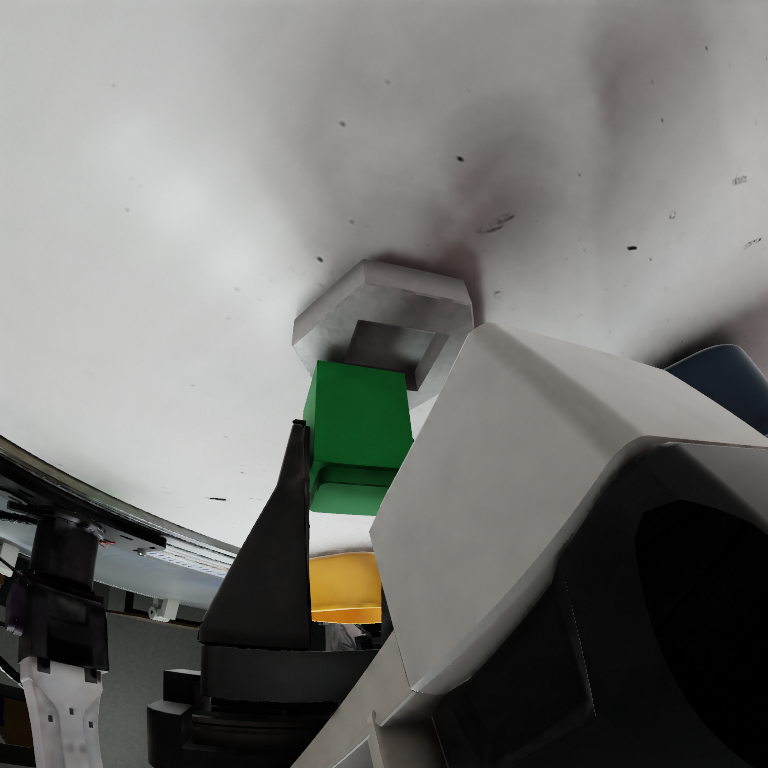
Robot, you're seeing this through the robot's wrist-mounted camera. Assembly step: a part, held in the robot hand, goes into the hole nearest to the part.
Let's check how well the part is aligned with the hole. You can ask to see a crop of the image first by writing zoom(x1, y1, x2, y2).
zoom(220, 280, 500, 560)
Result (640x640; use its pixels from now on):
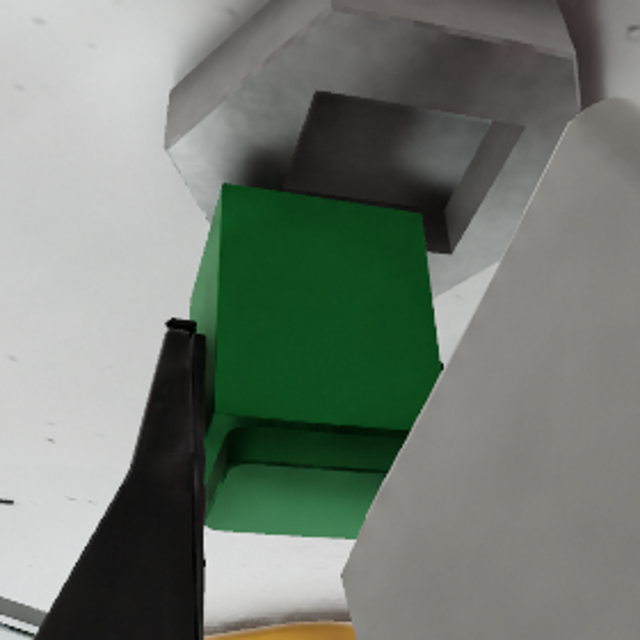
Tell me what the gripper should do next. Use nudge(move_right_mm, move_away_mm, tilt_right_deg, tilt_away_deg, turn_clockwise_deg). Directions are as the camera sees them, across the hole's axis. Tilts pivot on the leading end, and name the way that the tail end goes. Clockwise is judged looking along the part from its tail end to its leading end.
nudge(15.7, -11.1, 0, 0, -1)
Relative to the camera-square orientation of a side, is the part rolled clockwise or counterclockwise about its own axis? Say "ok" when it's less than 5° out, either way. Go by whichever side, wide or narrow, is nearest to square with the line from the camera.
Clockwise
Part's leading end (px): (299, 258)
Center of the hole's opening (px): (391, 181)
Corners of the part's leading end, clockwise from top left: (222, 182), (422, 213), (362, 320), (190, 299)
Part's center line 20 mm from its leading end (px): (302, 363)
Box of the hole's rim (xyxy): [268, 89, 526, 255]
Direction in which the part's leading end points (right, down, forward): [-0.07, -0.79, 0.61]
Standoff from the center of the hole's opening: 6 mm
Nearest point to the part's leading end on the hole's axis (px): (394, 208)
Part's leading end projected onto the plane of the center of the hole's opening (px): (298, 231)
